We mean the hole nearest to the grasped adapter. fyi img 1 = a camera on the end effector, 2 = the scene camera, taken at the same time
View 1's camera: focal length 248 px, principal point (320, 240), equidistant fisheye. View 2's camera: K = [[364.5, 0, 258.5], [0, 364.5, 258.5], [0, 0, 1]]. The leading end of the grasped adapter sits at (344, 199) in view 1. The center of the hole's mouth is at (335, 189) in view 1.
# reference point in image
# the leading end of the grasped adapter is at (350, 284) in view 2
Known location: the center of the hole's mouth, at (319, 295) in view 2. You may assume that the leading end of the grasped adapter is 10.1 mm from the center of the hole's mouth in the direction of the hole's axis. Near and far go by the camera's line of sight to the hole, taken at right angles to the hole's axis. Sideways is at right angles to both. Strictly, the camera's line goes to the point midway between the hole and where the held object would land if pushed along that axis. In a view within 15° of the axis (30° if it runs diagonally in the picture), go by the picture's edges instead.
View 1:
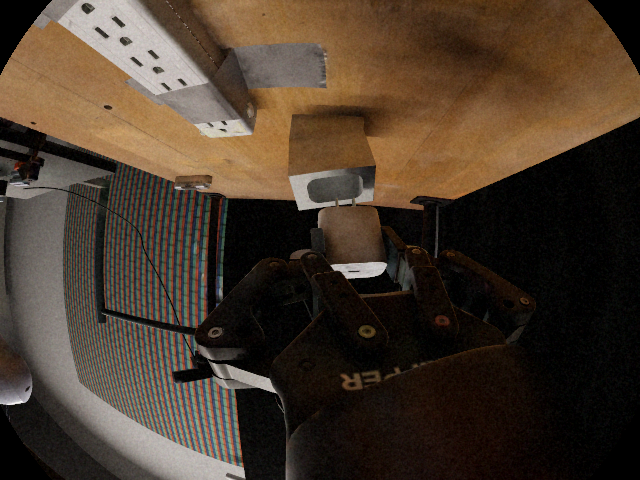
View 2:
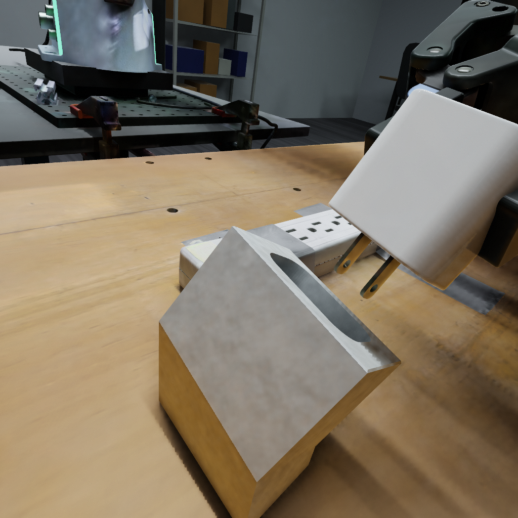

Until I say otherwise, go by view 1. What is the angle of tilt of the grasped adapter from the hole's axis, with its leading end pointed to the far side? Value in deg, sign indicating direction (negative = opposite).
-3.3

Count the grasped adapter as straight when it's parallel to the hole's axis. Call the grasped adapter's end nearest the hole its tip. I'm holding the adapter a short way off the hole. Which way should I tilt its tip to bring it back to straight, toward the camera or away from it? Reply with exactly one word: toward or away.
away

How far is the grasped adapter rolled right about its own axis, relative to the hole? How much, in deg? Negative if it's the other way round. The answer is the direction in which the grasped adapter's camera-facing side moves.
8.2

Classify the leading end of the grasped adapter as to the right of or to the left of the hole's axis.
right

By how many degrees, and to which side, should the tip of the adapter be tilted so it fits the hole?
1.9° to the left

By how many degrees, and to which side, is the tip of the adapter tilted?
1.9° to the right

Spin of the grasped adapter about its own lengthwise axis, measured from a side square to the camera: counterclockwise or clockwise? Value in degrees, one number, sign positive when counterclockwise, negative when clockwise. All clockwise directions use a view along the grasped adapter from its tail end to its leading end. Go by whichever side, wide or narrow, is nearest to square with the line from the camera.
-11.2
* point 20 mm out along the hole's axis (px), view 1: (338, 209)
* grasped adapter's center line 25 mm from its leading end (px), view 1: (348, 227)
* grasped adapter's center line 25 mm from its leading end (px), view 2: (401, 222)
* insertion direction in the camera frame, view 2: [-0.61, 0.75, 0.24]
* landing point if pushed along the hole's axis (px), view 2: (329, 306)
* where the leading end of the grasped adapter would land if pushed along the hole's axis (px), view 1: (343, 189)

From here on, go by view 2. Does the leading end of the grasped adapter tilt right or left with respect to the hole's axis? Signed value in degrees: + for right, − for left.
2.7

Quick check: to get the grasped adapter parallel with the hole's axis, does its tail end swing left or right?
right
